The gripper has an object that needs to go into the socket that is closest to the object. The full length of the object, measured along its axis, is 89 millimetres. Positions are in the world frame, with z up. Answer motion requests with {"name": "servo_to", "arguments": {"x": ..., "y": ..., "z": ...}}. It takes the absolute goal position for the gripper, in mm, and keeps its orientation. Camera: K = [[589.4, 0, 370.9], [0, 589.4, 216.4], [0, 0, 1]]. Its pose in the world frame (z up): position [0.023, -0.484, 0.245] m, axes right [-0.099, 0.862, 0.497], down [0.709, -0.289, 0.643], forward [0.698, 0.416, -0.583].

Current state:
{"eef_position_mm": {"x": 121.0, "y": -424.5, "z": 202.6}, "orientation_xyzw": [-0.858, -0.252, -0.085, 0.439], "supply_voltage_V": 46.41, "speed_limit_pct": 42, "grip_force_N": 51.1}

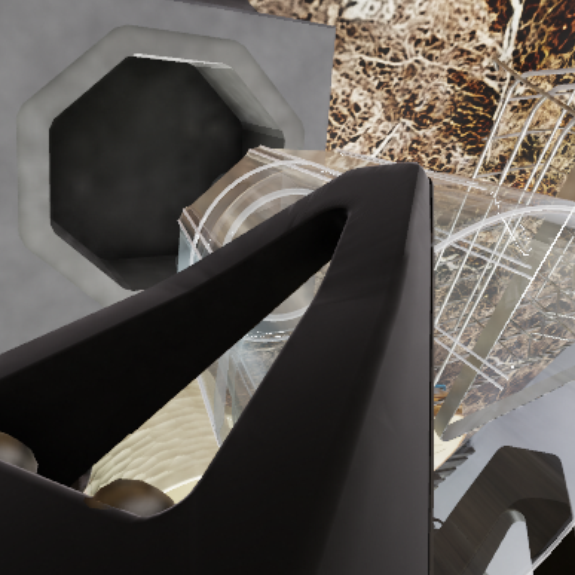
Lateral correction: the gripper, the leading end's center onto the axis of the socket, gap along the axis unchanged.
{"name": "servo_to", "arguments": {"x": 101.6, "y": -438.3, "z": 194.6}}
